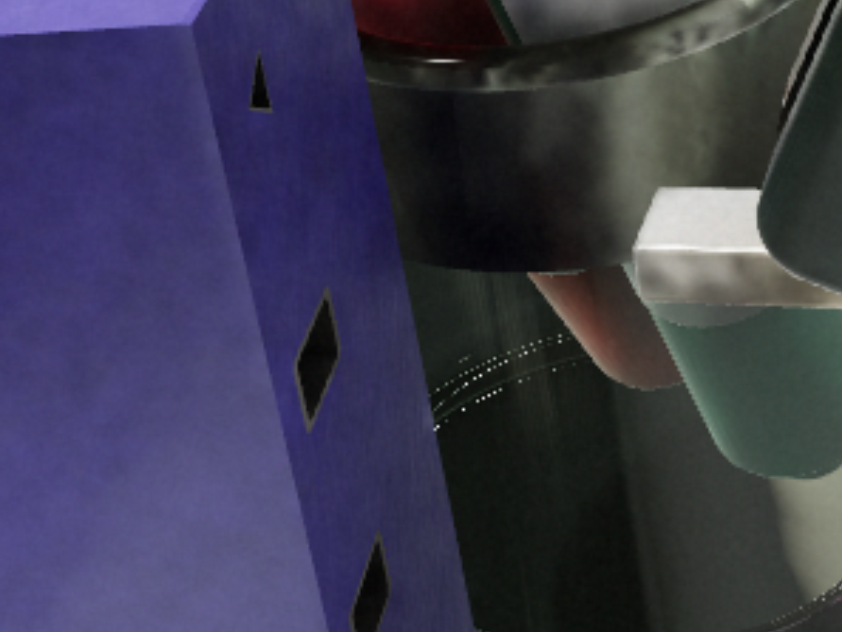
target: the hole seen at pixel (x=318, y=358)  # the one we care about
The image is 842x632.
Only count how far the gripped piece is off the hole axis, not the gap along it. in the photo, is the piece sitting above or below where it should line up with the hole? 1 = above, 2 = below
1
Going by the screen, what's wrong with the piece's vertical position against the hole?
It's high
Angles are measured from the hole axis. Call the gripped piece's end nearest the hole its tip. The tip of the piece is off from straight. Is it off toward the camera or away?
away
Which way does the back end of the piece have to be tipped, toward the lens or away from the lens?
Away from the lens
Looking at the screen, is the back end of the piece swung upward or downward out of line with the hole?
downward
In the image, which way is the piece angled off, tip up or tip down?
Tip up
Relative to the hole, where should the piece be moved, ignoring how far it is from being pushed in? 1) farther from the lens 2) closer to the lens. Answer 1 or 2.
1
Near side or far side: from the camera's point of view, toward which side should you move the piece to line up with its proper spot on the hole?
Far side
